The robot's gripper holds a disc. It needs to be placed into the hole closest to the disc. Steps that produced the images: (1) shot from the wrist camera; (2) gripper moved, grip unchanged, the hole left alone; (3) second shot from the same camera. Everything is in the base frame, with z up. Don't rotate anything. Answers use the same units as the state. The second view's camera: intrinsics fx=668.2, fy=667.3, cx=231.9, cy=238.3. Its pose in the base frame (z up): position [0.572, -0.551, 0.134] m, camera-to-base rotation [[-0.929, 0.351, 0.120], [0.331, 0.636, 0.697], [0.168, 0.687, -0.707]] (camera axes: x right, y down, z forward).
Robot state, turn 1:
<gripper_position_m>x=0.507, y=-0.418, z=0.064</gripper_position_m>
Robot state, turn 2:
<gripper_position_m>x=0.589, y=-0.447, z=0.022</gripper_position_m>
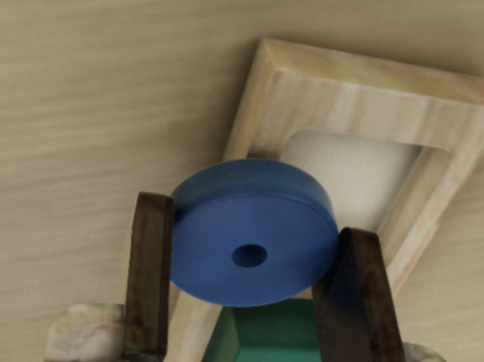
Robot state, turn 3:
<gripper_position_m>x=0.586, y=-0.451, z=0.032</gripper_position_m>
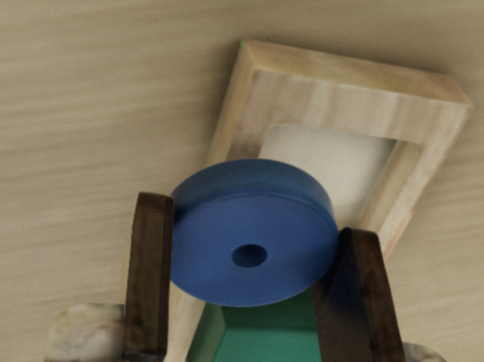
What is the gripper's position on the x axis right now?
0.586 m

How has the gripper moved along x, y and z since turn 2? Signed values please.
x=-0.003, y=-0.004, z=0.010

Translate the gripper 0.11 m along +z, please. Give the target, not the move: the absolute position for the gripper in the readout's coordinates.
x=0.586, y=-0.451, z=0.142
